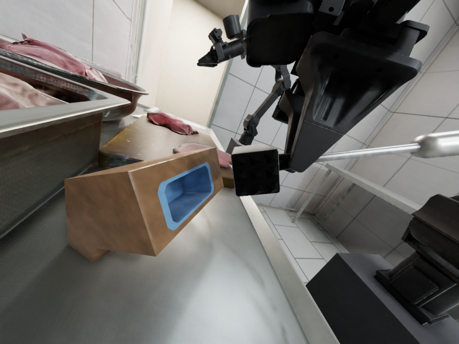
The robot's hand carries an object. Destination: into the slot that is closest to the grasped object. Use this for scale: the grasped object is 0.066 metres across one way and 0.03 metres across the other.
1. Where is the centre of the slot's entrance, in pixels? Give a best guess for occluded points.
(193, 189)
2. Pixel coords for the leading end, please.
(234, 167)
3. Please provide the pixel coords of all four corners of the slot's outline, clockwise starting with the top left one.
(162, 185), (206, 164), (212, 191), (174, 226)
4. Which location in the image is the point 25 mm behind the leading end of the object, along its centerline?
(264, 163)
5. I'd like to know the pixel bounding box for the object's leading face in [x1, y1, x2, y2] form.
[230, 147, 236, 198]
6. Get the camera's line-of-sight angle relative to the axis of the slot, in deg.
56
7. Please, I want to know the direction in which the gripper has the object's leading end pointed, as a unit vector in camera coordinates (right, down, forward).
[-0.99, 0.11, 0.08]
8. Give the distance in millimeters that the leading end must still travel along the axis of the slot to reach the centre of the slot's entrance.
39.6 mm
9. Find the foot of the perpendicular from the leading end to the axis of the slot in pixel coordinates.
(234, 186)
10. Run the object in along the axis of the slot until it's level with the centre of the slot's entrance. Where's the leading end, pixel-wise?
(194, 171)
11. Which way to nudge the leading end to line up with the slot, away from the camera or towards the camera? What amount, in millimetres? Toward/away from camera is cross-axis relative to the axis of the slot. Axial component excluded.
2.8 mm towards
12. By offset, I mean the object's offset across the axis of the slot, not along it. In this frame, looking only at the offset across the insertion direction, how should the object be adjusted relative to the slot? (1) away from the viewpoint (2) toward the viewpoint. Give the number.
2
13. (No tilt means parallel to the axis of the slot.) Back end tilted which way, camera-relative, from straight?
Away from the camera.
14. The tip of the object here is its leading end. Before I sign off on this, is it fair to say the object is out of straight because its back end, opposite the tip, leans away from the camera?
Yes
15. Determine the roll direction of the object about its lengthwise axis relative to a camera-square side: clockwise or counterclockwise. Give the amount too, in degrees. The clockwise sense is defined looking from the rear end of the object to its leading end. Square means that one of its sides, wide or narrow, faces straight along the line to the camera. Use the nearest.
12 degrees counterclockwise
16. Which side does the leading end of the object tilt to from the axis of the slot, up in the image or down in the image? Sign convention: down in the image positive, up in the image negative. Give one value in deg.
1
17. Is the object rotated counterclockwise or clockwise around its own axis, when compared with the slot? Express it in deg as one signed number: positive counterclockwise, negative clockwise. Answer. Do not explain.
0
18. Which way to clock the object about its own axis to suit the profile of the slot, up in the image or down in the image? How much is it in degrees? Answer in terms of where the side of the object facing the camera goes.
0 degrees
